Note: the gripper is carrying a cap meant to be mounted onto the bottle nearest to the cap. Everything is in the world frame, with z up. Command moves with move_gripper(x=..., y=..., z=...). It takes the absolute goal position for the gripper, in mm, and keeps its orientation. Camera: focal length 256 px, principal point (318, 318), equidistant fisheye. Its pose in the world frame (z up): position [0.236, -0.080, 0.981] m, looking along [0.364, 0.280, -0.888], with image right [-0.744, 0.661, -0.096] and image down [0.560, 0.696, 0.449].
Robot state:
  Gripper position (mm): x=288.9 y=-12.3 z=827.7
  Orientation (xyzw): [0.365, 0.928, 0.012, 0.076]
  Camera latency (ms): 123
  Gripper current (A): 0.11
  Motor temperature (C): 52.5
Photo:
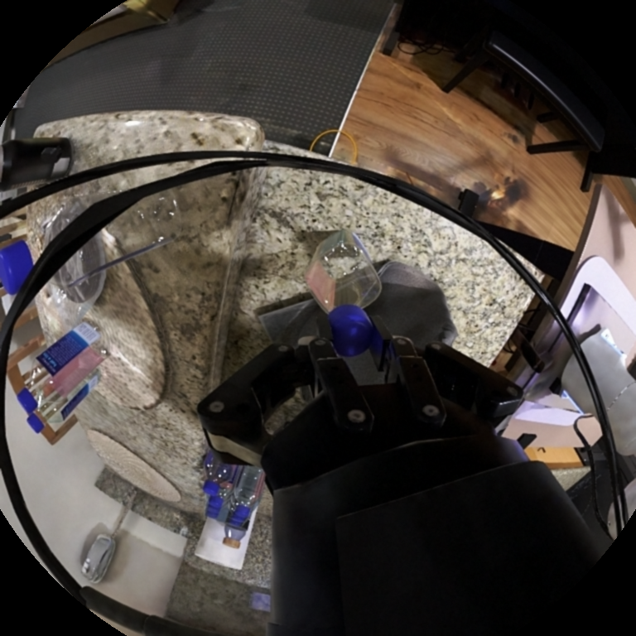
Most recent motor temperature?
52.5 C
